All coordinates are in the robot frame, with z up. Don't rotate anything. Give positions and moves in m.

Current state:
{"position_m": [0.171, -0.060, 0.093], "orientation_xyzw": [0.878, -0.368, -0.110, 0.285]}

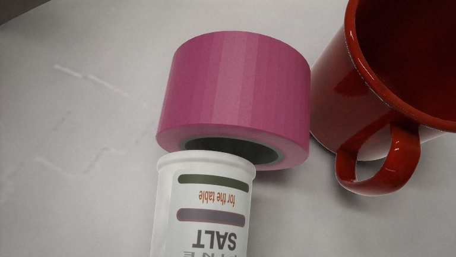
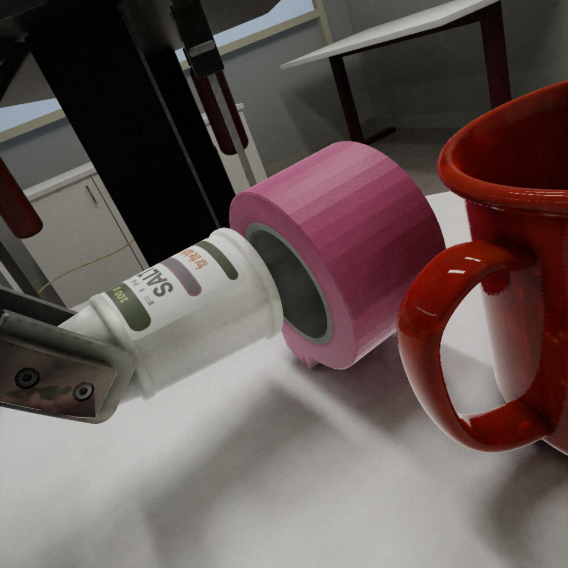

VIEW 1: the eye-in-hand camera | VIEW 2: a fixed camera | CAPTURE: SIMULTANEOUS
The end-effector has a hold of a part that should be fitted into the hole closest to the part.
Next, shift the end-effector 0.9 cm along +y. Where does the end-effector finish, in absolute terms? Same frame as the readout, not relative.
[0.171, -0.051, 0.093]
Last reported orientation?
[0.878, -0.368, -0.110, 0.285]
